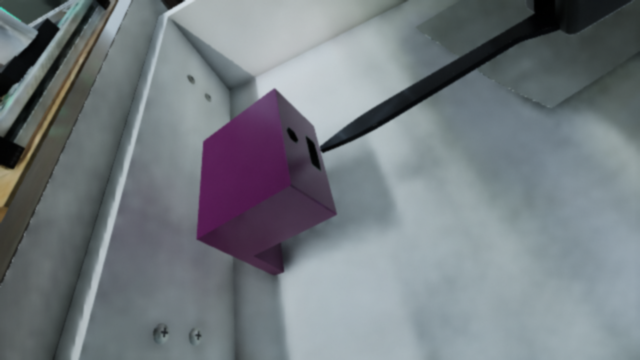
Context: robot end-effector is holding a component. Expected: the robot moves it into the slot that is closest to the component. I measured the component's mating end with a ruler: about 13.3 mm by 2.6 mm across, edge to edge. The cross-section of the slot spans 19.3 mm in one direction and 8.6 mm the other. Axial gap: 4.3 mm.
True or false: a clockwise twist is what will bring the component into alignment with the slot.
False
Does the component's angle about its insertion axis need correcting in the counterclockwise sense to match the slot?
Yes.
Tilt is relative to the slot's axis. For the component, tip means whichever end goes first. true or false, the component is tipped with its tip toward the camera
false
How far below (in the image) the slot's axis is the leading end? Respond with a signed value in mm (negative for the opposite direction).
0.6
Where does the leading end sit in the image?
[321, 149]
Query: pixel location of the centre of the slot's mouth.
[313, 153]
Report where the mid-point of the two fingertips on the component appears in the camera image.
[579, 4]
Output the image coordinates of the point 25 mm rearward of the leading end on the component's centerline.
[365, 123]
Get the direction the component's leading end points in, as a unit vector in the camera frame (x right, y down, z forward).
[-0.81, 0.45, 0.38]
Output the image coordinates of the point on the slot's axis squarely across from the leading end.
[320, 148]
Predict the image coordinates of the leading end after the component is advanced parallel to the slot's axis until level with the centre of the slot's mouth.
[314, 154]
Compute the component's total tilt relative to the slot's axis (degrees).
2 degrees
